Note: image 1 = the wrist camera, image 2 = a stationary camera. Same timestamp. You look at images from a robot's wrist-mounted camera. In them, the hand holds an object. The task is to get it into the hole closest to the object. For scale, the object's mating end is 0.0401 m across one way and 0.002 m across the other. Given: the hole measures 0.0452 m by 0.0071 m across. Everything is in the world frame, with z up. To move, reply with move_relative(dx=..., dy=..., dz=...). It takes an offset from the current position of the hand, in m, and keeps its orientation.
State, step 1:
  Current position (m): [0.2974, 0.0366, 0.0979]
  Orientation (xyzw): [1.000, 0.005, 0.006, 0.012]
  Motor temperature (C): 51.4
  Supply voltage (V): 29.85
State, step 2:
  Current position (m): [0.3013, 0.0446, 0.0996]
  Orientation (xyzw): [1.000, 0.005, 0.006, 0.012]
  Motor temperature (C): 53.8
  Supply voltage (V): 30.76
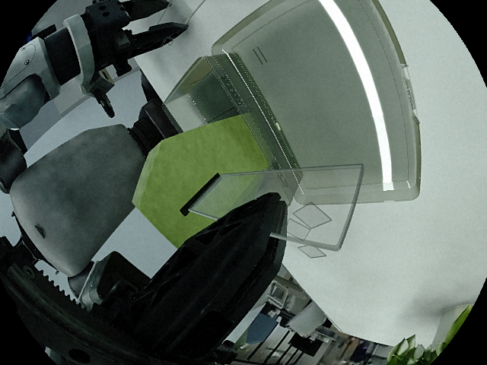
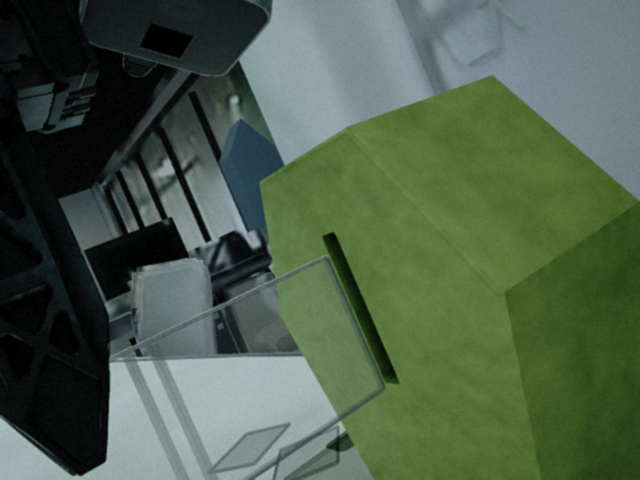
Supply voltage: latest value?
30.76 V
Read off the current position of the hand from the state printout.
[0.3013, 0.0446, 0.0996]
